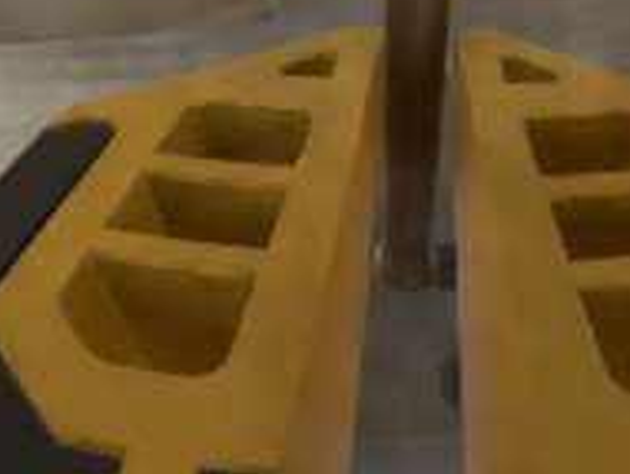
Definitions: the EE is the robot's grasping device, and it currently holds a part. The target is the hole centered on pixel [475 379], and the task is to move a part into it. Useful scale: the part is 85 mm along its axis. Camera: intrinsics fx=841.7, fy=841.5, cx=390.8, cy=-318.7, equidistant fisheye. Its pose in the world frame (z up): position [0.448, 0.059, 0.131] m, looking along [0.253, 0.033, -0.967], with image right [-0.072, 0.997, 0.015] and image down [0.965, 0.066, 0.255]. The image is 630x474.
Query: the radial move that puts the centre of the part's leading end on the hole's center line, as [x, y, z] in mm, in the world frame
[-1.1, 8.8, 9.3]
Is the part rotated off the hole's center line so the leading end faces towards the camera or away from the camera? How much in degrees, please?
0°
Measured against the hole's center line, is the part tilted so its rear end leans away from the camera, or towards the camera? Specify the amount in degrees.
0°
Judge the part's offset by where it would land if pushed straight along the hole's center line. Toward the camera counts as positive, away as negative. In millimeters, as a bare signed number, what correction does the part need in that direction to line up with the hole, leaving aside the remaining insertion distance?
9.0
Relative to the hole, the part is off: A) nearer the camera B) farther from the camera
B
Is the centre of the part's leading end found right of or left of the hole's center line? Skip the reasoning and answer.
left
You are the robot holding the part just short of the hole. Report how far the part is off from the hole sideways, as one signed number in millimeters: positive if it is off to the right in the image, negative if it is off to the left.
-9.2 mm
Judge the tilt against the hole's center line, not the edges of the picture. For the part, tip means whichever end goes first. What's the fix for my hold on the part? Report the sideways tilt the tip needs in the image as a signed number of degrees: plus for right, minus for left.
4°
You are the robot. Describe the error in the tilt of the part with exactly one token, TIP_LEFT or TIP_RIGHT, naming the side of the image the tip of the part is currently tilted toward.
TIP_LEFT
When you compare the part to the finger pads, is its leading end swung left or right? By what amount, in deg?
left, 1°
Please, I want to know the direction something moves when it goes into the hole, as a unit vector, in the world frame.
[0.99, 0.12, 0.00]
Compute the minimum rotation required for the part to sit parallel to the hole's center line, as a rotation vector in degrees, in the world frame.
[0, 0, 4]
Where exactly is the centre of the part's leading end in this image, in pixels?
(405, 272)
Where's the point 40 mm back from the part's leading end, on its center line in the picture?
(414, 66)
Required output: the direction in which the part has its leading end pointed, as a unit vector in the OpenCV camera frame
[-0.01, 0.96, 0.26]
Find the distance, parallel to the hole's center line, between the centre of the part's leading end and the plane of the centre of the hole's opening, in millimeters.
17.6 mm
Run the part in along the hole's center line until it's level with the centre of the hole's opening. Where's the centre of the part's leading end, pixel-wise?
(410, 333)
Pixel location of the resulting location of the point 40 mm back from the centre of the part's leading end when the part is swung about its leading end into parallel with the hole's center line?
(391, 64)
